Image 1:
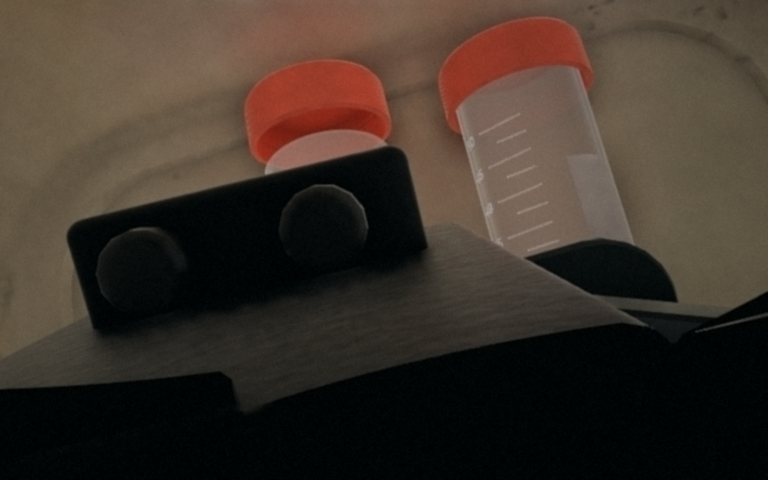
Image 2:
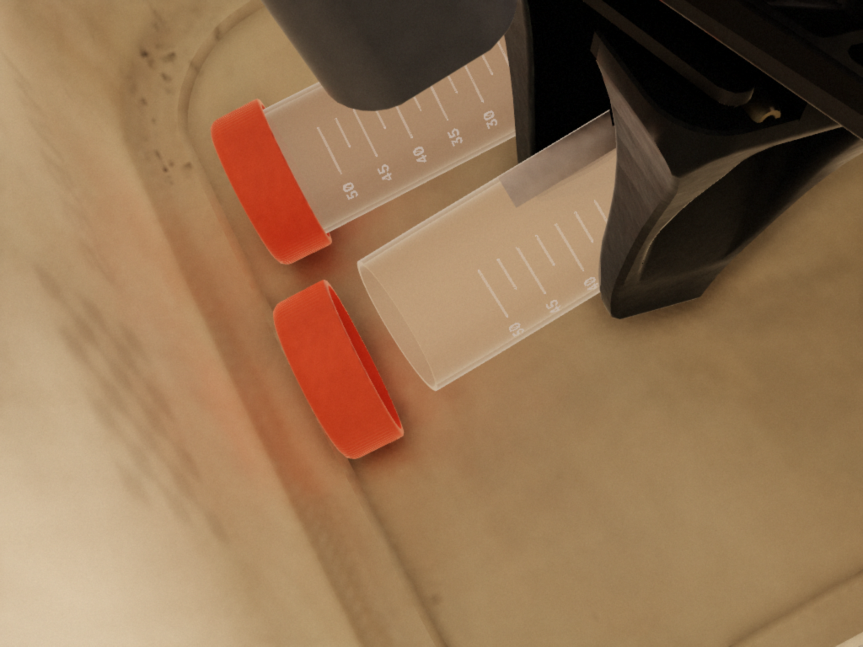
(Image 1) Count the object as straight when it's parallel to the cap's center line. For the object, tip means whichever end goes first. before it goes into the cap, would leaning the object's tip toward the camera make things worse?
no

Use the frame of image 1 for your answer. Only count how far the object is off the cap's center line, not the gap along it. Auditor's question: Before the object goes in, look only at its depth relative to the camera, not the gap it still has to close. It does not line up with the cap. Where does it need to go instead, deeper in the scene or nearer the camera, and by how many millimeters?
Deeper in the scene, 4 mm

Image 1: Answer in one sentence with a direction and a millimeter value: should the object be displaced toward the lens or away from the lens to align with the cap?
It should be displaced 4 mm away from the lens.

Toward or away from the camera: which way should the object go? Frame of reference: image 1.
Away from the camera
